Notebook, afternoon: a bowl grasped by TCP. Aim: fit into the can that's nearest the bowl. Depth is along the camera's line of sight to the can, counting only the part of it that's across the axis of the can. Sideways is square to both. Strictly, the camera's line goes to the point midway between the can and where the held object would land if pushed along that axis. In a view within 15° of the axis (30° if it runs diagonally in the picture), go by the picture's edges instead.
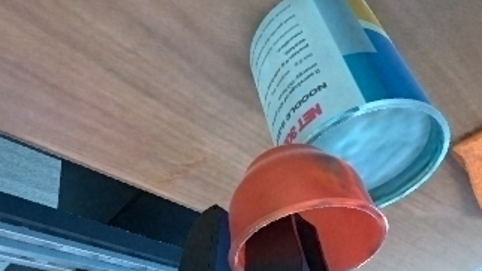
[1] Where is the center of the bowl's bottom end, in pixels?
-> [285, 170]
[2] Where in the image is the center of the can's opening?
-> [366, 169]
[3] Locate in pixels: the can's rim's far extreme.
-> [376, 207]
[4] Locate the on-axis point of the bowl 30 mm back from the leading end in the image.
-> [307, 246]
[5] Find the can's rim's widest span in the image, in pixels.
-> 162 px
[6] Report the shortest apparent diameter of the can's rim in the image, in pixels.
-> 90 px
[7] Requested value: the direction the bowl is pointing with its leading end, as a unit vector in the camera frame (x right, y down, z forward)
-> [-0.16, -0.80, 0.58]
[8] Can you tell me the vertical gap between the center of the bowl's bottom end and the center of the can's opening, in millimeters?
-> 9 mm
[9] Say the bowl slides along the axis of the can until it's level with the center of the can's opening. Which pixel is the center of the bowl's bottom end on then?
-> [279, 151]
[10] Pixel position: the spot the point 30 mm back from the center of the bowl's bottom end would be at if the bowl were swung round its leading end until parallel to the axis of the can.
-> [309, 246]
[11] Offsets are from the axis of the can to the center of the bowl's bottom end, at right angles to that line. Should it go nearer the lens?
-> No
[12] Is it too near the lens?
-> Yes
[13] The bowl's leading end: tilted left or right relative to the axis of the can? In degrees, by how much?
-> right, 0.8°
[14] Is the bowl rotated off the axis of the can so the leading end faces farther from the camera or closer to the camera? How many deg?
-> farther, 1.1°
